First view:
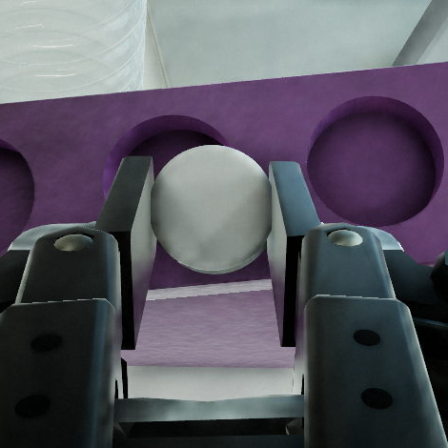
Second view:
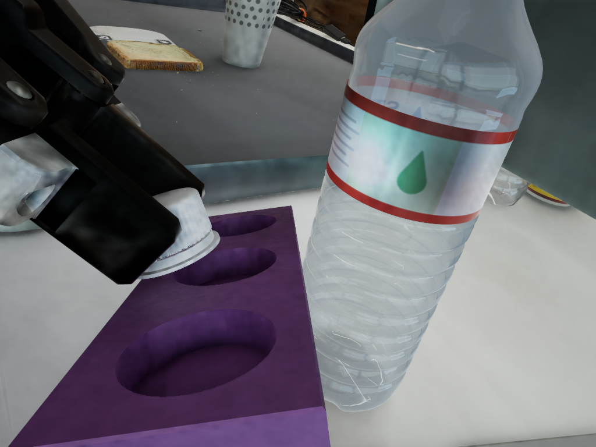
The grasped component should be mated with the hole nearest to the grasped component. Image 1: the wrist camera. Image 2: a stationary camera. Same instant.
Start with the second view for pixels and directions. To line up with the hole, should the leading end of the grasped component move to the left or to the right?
right
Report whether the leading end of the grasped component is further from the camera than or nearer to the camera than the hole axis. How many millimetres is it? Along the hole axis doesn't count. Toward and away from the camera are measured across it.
nearer, 8 mm
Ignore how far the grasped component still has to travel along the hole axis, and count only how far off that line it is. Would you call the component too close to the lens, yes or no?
Yes
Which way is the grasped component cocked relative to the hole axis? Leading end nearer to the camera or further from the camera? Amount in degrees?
further, 2 degrees
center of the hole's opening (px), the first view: [170, 178]
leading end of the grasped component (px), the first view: [215, 213]
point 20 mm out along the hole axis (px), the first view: [151, 151]
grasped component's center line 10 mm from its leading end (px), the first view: [213, 209]
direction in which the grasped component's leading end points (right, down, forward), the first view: [-0.06, 0.05, 1.00]
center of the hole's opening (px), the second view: [225, 264]
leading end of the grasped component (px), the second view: [175, 255]
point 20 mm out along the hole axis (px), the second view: [214, 203]
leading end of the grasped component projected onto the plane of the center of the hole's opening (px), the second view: [181, 282]
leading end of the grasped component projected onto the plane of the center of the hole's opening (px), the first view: [220, 221]
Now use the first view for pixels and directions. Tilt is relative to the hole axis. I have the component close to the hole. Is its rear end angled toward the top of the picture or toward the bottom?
Bottom
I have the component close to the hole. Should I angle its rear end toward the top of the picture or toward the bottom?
Top
